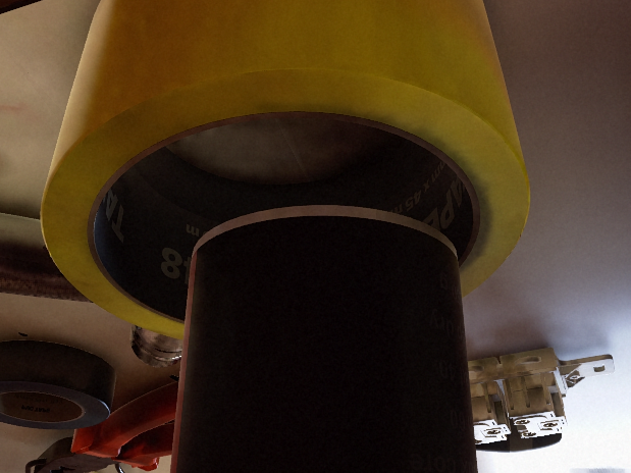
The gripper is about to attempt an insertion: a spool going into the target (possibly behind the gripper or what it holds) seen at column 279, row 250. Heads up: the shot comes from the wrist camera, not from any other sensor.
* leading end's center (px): (323, 265)
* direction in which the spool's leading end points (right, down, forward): [0.02, -0.90, 0.43]
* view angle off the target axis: 57 deg
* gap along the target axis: 7 mm
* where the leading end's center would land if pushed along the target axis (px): (323, 234)
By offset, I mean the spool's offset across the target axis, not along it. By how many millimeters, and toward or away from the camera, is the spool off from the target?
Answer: 6 mm toward the camera.
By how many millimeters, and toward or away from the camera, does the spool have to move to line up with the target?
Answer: 6 mm away from the camera.
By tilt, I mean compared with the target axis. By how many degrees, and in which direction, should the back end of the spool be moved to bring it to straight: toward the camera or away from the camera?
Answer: 9°, toward the camera
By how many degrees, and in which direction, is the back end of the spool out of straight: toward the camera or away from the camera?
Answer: 9°, away from the camera
